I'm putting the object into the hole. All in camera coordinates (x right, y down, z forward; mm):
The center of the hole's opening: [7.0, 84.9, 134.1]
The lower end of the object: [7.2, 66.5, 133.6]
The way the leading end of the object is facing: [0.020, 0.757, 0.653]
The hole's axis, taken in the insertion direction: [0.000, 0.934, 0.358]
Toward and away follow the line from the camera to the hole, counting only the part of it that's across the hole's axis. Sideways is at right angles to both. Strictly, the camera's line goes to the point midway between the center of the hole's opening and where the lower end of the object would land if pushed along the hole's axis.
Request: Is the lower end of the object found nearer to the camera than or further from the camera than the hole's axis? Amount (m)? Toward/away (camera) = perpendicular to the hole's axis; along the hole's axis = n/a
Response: Further, 0.0061 m

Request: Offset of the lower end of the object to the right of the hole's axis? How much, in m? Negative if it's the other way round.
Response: -0.0002

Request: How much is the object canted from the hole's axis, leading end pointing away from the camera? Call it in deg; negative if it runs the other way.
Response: +20
